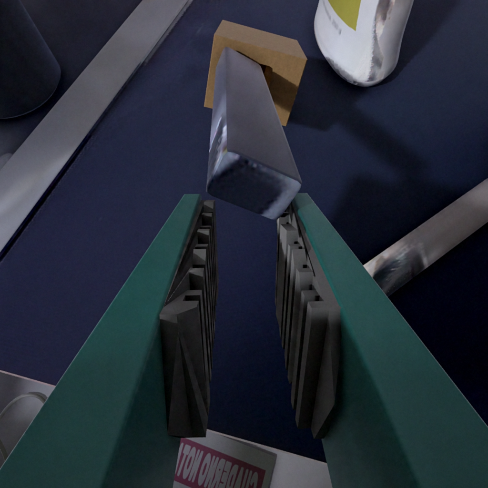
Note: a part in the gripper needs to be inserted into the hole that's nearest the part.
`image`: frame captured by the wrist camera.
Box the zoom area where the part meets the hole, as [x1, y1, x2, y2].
[180, 0, 330, 150]
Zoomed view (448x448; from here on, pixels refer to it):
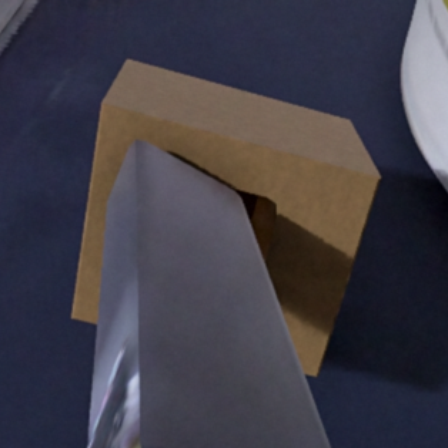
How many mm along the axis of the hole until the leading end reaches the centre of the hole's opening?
Can't tell exactly from nearly end-on: probably 0 to 14 mm. A side view would help.
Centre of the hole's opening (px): x=203, y=232
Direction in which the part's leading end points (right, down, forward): [-0.05, -0.65, 0.76]
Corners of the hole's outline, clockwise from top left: x=146, y=165, x=280, y=200, x=256, y=295, x=129, y=263
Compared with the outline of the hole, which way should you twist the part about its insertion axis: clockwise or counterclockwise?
Twist it counterclockwise.
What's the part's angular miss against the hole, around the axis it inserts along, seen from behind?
13.9 degrees clockwise
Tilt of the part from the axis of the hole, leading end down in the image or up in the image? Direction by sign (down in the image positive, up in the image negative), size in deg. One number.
+0.1
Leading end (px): x=173, y=203
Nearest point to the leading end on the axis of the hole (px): x=203, y=240
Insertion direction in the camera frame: [0.03, -0.65, 0.76]
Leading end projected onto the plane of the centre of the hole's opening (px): x=174, y=196
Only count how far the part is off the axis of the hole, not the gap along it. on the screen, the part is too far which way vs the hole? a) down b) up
b
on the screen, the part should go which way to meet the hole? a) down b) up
a
